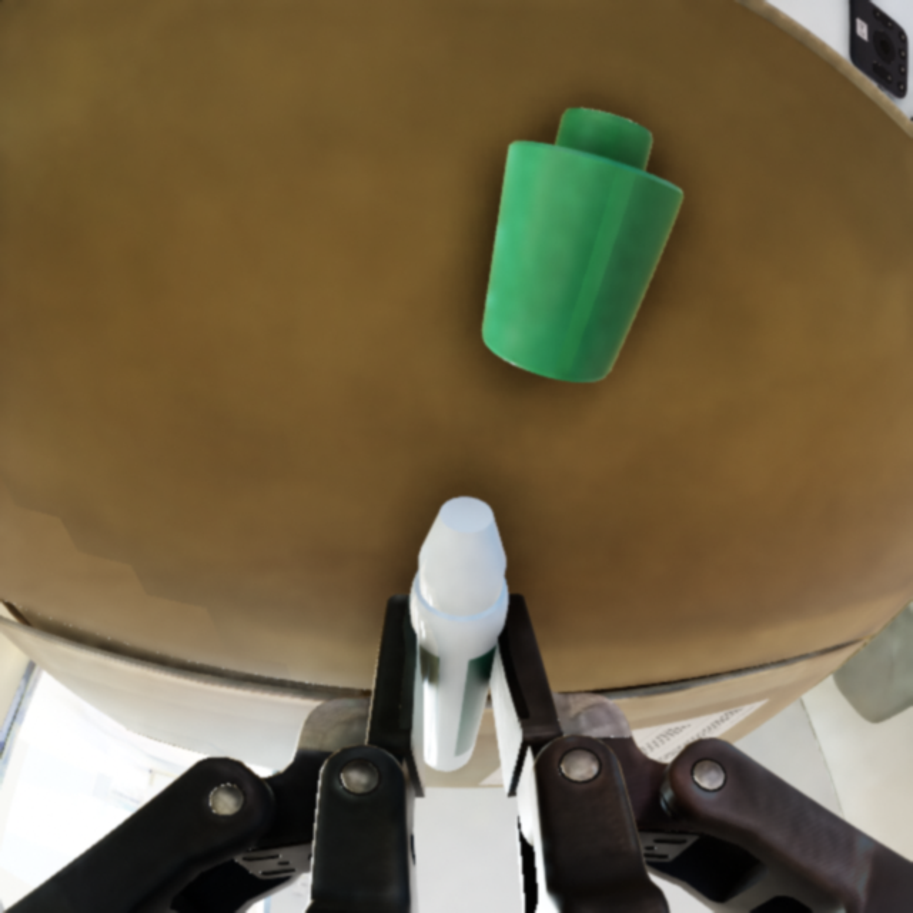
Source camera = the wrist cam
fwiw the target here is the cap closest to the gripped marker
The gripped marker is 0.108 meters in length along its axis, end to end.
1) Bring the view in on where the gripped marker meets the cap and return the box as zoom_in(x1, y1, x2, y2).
zoom_in(200, 270, 740, 810)
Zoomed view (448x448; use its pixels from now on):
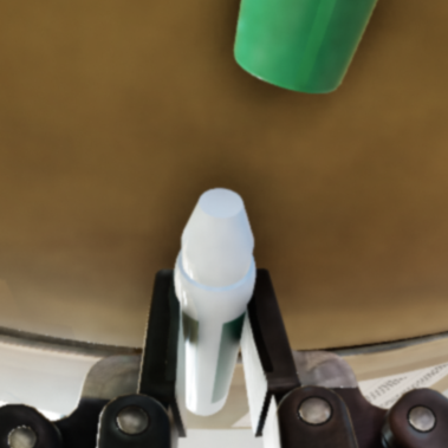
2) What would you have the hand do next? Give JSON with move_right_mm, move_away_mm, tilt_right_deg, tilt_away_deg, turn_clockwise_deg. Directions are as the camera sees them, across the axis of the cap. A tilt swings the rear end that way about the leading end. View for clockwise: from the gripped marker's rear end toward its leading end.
{"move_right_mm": 4.1, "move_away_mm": 2.3, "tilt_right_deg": -8, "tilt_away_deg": 0, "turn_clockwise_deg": 0}
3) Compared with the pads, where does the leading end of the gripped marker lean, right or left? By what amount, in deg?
right, 1 deg
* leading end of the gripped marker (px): (221, 202)
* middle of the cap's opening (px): (287, 66)
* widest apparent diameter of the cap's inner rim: 100 px
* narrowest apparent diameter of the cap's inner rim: 34 px
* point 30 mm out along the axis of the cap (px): (241, 211)
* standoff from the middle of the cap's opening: 2.71 cm
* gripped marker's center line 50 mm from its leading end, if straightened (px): (185, 326)
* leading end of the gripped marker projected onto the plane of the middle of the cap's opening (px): (258, 64)
